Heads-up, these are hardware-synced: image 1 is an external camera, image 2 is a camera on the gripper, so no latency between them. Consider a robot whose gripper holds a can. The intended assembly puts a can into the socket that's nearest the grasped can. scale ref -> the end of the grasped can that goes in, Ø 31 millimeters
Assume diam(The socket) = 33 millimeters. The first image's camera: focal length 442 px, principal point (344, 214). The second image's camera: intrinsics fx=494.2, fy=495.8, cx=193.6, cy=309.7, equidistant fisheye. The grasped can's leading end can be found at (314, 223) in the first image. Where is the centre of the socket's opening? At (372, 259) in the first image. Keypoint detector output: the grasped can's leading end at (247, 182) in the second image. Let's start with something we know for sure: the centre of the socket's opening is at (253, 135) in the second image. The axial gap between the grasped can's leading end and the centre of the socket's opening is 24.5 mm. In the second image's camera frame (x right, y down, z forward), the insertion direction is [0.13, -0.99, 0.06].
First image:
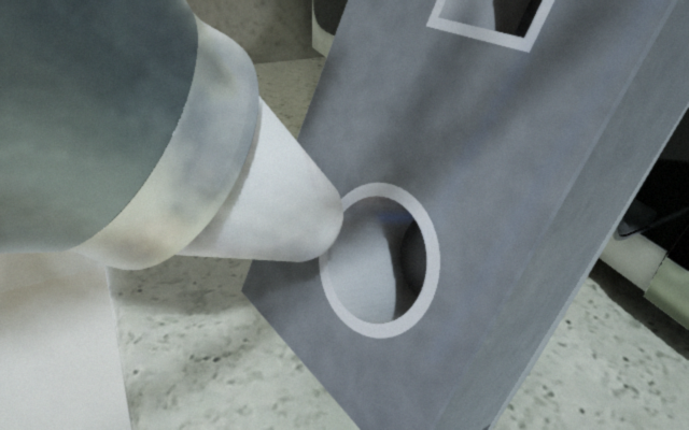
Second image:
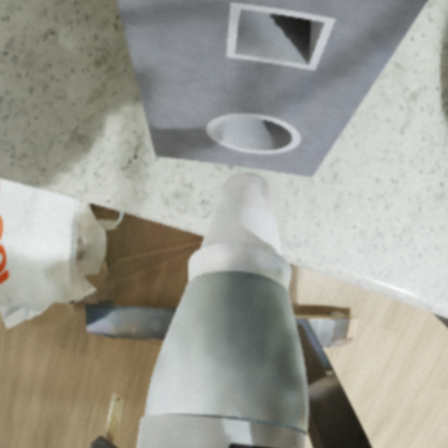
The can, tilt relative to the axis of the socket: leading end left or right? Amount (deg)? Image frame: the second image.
Left, 1°
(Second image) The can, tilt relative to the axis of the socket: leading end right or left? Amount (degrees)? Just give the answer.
Left, 1°
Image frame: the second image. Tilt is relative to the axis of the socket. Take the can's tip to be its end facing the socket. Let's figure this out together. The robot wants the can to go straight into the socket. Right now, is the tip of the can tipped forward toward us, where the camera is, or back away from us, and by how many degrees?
Back away from us, 17 degrees.
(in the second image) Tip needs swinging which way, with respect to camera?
Toward the camera.
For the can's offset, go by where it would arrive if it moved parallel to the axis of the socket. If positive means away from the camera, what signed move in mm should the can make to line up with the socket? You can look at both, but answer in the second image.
+8.9 mm
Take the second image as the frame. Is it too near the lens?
Yes
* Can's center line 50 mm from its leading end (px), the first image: (82, 106)
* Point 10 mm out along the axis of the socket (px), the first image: (346, 259)
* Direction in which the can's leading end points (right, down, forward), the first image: [0.53, 0.31, 0.79]
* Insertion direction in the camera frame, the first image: [0.68, 0.06, 0.73]
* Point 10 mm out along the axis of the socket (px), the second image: (251, 156)
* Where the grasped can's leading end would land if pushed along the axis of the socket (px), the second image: (253, 126)
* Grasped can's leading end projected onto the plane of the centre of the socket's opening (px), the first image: (384, 228)
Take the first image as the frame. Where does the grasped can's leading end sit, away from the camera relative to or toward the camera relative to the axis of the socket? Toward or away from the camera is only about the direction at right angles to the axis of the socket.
Toward
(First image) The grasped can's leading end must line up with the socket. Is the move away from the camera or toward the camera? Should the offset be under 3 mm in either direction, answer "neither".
Away
